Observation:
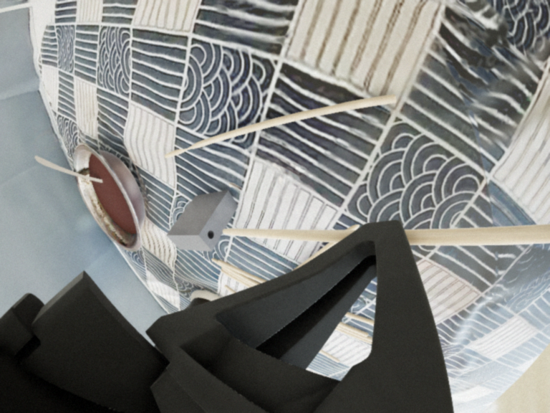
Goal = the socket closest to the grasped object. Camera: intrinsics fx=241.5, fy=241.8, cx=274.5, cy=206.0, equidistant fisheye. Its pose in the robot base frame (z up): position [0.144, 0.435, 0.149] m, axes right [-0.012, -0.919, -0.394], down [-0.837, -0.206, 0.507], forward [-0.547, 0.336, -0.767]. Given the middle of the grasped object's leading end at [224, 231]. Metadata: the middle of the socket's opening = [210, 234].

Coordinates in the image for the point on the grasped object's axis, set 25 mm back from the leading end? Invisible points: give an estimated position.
[240, 232]
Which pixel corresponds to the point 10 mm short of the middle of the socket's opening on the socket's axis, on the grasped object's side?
[220, 234]
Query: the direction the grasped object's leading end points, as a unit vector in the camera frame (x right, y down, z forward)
[-0.61, 0.06, 0.79]
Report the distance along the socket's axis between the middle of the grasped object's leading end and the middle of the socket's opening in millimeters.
9.9 mm
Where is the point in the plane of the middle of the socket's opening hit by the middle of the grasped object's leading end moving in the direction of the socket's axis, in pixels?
[215, 231]
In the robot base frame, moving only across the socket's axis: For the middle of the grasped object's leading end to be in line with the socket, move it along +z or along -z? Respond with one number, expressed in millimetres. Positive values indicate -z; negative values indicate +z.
-5.1
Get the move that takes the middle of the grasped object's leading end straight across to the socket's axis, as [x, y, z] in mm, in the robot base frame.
[0.7, 0.2, 5.1]
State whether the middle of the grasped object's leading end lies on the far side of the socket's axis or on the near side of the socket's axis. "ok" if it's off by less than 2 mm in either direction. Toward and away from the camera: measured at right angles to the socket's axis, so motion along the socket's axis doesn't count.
Far side
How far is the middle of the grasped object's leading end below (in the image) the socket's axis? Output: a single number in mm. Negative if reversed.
-2.3
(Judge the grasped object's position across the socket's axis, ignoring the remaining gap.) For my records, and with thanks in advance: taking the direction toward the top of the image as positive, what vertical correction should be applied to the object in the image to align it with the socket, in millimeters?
-2.3 mm
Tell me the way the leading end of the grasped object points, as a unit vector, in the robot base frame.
[-0.47, 0.82, -0.33]
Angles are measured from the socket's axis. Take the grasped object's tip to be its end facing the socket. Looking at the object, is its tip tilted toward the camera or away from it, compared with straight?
away
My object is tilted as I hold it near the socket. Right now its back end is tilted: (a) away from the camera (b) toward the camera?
b
